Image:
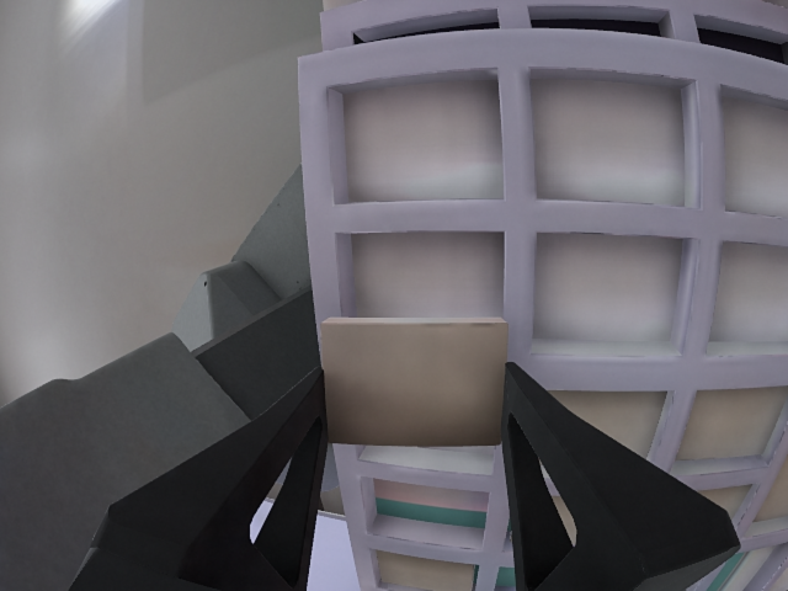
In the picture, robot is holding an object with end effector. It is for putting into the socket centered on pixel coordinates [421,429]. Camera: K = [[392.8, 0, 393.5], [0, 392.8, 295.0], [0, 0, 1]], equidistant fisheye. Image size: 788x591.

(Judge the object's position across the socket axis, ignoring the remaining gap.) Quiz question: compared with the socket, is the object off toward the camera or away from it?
Toward it

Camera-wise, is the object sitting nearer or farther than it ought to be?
nearer

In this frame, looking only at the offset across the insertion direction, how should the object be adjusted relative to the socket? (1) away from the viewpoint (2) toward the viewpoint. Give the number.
1

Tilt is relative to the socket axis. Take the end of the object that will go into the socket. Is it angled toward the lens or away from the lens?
Away from the lens

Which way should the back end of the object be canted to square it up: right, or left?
It should be canted left.
